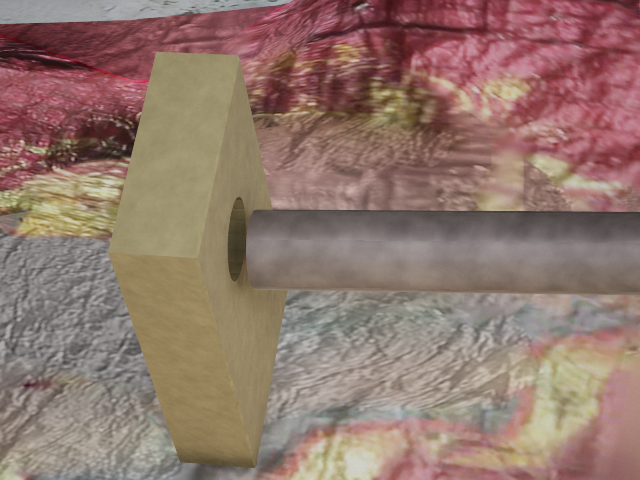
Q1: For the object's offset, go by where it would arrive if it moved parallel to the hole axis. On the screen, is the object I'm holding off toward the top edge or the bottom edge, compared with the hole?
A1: bottom

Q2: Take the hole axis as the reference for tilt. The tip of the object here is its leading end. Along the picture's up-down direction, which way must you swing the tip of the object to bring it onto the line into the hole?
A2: Upward

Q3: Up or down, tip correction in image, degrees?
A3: Up 3°

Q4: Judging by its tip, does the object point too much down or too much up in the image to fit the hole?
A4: down

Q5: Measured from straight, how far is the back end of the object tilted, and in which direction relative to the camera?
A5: 3°, toward the camera

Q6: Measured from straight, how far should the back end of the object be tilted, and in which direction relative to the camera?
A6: 3°, away from the camera

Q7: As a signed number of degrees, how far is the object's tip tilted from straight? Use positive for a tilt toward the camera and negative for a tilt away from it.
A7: -3°
